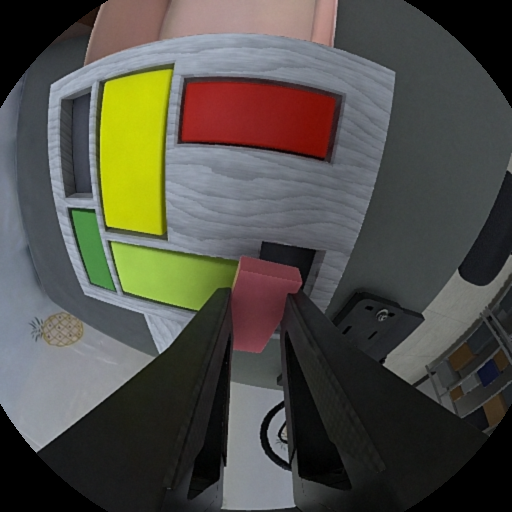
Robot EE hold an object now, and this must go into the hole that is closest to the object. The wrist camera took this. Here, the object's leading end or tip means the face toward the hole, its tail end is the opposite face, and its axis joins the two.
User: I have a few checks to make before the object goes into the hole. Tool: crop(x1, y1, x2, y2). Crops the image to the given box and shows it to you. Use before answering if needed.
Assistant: crop(150, 190, 360, 400)
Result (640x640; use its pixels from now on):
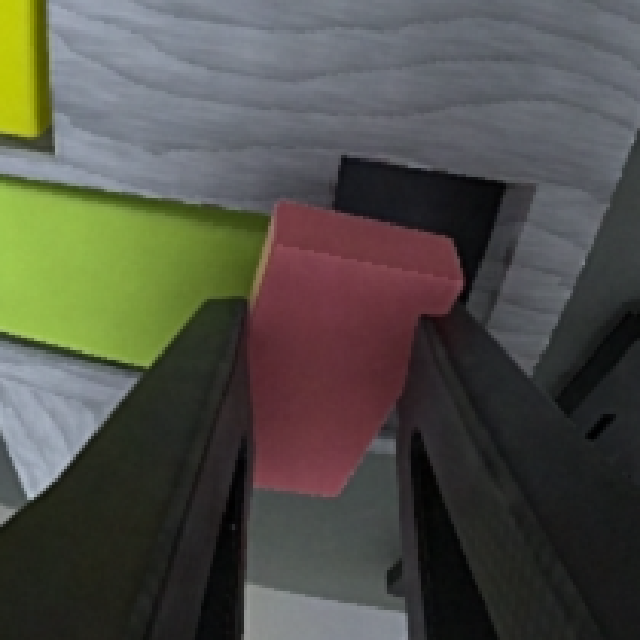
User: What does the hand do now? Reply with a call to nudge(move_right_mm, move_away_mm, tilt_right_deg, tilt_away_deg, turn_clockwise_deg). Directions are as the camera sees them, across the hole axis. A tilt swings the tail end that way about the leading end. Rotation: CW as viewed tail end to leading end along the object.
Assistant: nudge(10.4, -0.1, -5, -3, -8)
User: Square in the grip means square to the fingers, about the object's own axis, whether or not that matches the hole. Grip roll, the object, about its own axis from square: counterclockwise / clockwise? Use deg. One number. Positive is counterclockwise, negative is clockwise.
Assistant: -14.1
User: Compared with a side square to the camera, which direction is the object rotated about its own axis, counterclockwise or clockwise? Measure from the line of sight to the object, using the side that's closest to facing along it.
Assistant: Clockwise
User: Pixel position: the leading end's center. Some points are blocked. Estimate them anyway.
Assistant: [313, 354]
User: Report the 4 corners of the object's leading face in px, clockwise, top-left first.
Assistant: [277, 195], [454, 234], [336, 455], [210, 436]
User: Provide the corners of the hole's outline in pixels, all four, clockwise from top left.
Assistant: [337, 155], [534, 186], [435, 440], [293, 424]
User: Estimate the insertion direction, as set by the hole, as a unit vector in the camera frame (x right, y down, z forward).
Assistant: [0.07, -0.52, 0.85]
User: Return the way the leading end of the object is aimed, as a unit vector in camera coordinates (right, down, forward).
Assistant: [-0.02, -0.56, 0.83]
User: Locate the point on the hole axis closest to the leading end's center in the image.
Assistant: [398, 356]
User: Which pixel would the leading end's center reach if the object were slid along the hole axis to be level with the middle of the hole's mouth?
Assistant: [316, 325]
